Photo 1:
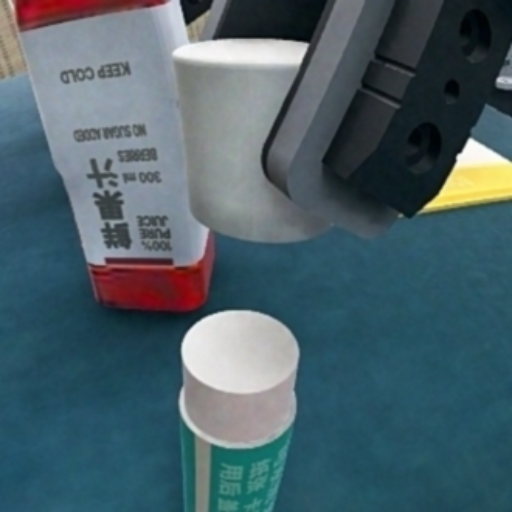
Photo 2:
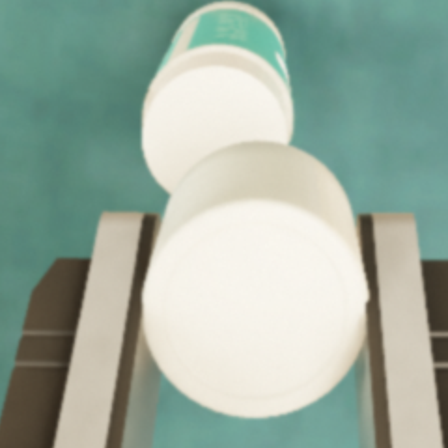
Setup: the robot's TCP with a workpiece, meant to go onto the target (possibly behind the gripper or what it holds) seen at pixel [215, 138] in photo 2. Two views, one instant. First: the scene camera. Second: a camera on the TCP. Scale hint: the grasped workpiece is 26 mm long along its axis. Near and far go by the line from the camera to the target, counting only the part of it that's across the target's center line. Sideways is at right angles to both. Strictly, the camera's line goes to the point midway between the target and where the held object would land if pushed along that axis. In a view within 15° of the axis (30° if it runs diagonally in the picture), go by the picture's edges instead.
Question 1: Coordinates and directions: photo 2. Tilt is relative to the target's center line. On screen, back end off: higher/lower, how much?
Lower, 2°
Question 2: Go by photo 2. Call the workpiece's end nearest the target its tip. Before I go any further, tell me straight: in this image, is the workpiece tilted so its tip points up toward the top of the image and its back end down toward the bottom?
Yes
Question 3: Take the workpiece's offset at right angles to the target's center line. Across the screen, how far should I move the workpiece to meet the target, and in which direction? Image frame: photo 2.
6.6 mm to the left
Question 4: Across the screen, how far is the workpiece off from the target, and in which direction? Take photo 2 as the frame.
6.6 mm to the right
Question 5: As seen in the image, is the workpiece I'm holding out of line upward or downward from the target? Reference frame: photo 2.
downward
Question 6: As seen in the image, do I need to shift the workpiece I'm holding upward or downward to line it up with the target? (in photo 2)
upward
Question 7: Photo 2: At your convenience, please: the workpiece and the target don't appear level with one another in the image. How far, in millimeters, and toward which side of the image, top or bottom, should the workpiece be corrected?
Toward the top, 7.8 mm
